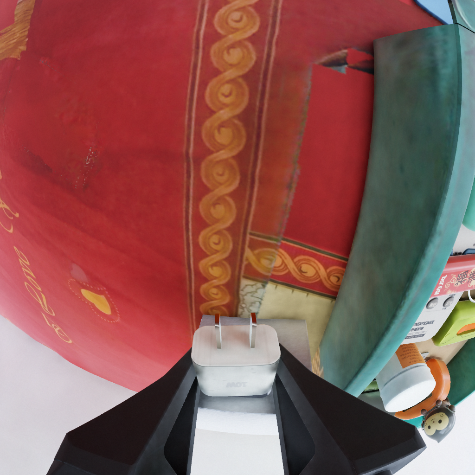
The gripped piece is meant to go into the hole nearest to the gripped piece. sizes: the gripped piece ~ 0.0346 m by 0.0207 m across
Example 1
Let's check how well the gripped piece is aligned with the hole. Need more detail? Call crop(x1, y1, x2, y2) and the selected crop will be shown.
crop(170, 280, 310, 420)
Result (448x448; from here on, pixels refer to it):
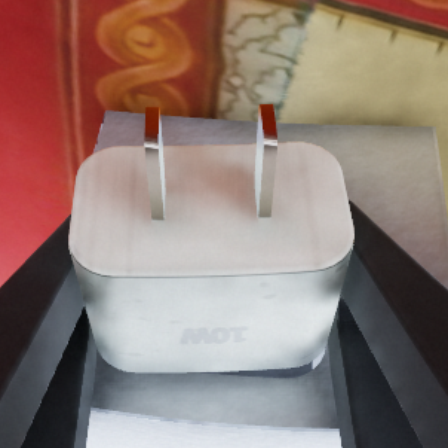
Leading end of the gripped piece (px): (211, 315)
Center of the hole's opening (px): (212, 312)
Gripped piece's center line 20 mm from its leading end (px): (210, 248)
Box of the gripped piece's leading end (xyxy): [96, 258, 326, 375]
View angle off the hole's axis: 26.2°
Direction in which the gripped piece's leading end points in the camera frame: [0.00, 0.88, 0.47]
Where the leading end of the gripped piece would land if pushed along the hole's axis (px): (211, 321)
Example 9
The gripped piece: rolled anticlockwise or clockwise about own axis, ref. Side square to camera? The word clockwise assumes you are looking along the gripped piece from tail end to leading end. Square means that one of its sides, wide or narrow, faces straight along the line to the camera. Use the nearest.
Anticlockwise
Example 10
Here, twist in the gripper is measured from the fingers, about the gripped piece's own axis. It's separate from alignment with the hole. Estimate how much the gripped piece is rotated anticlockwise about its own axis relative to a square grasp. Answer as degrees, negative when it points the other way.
1.4
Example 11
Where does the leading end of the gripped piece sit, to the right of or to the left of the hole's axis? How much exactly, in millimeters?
0.2 mm left
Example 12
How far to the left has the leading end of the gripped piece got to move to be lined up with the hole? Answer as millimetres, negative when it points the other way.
-0.2
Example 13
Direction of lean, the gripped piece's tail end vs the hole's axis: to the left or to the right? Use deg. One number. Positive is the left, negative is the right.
-1.4
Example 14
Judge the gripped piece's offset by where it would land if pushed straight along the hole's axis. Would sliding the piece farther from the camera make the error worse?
No
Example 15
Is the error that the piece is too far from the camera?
No
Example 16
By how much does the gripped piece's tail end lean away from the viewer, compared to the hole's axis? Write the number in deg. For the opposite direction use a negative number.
1.4
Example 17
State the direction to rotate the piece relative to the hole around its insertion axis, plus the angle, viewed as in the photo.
clockwise, 8.1°
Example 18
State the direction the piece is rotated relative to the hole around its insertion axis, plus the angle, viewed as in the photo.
counterclockwise, 8.1°
